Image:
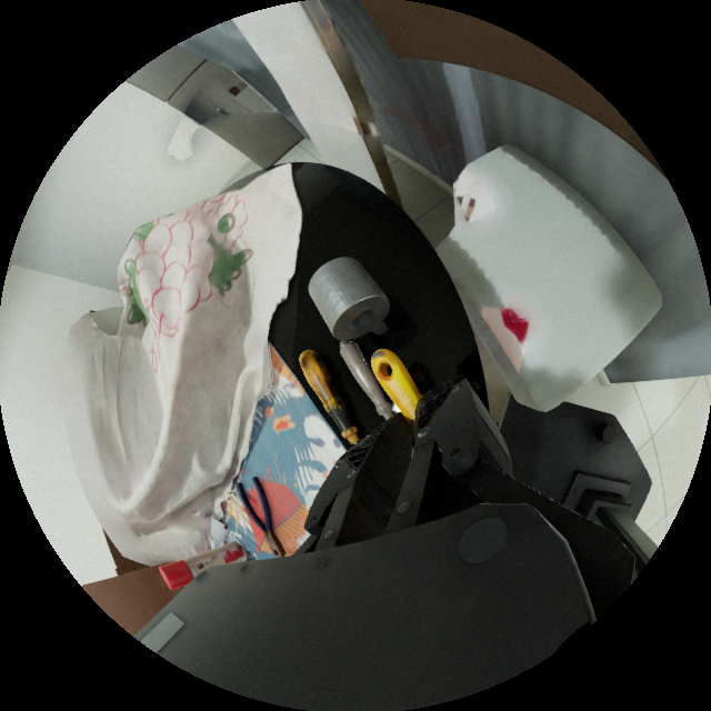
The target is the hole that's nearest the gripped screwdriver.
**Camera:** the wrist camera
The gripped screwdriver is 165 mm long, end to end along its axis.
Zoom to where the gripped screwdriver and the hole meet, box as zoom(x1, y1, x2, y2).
zoom(290, 280, 440, 430)
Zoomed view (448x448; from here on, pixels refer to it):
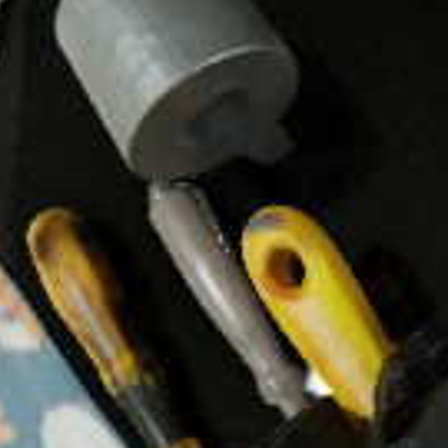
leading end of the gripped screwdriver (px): (259, 212)
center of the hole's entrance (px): (216, 119)
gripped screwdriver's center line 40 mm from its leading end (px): (355, 362)
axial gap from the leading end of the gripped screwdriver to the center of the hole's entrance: 25.5 mm
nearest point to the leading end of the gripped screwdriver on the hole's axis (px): (271, 203)
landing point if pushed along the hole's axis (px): (205, 127)
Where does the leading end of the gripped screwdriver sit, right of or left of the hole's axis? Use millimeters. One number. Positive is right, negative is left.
-3.3
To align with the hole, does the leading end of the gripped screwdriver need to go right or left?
right
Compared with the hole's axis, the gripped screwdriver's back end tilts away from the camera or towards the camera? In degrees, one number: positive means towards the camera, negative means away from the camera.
2
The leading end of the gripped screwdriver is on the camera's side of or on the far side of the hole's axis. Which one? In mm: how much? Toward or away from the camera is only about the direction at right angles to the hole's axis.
far side, 0.4 mm
